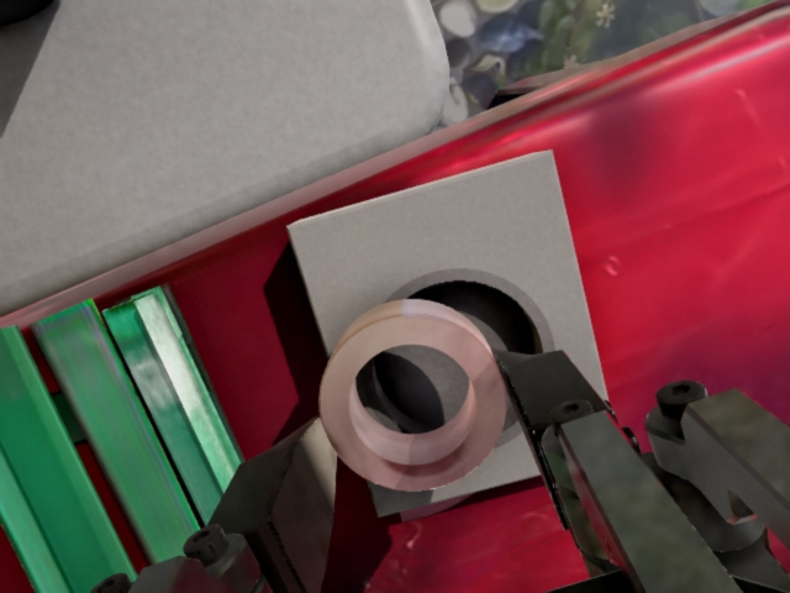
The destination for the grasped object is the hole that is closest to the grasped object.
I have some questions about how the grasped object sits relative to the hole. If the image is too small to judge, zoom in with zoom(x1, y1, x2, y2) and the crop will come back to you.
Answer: zoom(220, 173, 640, 593)
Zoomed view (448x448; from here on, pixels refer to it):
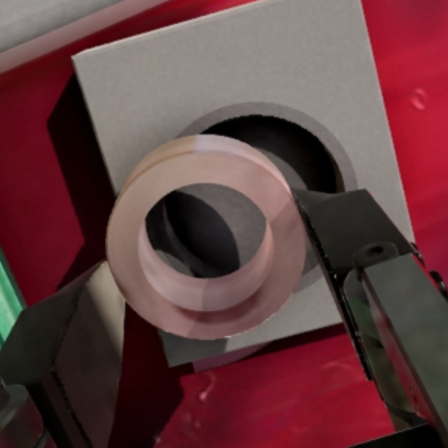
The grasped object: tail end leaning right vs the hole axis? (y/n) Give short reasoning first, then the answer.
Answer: Leading end at (205, 221)
10 mm back along its center line: (205, 237)
If it were straight, that would be at (207, 237)
The difference has a component of 1.6 px left
At about 4.56 px/mm, that's 1.6 / 4.56 = 0.4 mm
Its tail end leans asin(0.4 / 10) = 2° that way, so its leading end points right
=> No
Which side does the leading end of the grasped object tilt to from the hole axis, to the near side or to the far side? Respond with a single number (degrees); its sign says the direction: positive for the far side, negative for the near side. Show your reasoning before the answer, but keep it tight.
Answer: Leading end at (205, 221)
10 mm back along its center line: (205, 237)
If it were straight, that would be at (207, 237)
The difference has a component of 0.4 px to the near side
At about 4.33 px/mm, that's 0.4 / 4.33 = 0.1 mm
Its tail end leans asin(0.1 / 10) = 1° that way, so its leading end points to the far side
=> +1
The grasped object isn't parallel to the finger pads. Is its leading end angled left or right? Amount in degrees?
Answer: 0 degrees
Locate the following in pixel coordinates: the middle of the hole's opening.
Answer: (254, 205)
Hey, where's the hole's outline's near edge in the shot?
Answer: (235, 117)
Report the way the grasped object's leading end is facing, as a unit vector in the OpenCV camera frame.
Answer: [0.03, -0.20, 0.98]
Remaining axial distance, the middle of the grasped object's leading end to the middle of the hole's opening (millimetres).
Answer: 9.5 mm
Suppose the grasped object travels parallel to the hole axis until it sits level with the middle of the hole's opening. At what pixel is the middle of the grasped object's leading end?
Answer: (204, 209)
